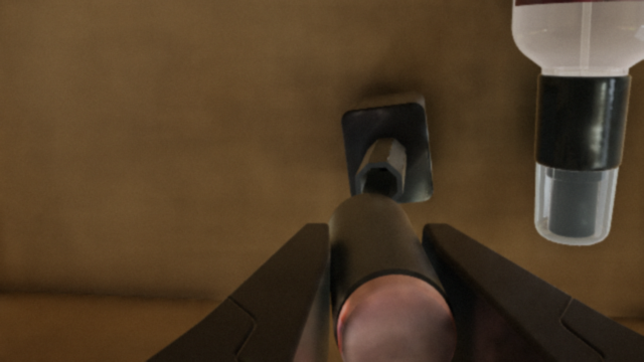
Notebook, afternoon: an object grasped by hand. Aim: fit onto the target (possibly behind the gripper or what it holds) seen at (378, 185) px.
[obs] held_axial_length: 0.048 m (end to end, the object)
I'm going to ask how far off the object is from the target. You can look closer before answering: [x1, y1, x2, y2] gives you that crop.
[190, 90, 460, 360]
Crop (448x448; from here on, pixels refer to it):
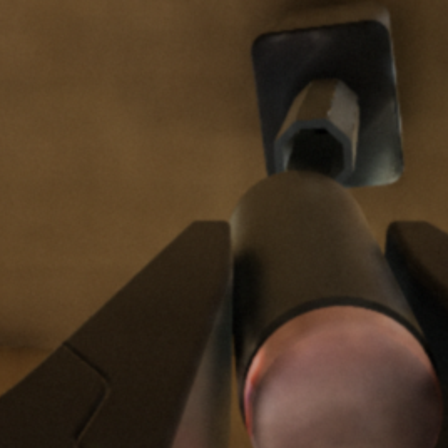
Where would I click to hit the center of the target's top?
[313, 157]
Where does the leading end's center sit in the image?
[296, 239]
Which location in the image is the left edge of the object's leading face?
[226, 239]
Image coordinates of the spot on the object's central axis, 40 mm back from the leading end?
[335, 379]
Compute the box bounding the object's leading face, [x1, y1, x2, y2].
[226, 170, 367, 305]
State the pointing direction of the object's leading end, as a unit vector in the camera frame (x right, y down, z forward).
[-0.01, -0.21, 0.98]
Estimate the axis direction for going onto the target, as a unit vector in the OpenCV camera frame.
[0.15, -0.22, 0.96]
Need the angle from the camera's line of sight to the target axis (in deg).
13.9°
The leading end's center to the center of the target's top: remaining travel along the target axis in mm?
Unclear when looking along the axis: probably 25 to 42 mm. A look from the side would help.
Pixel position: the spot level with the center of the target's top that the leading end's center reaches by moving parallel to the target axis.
[315, 167]
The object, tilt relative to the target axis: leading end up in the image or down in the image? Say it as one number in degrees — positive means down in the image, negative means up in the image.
+1.2
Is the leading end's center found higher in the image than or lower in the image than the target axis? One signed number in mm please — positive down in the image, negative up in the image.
+1.5
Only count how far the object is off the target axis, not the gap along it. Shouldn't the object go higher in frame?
Yes
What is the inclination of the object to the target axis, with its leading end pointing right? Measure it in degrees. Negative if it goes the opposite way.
-9.2
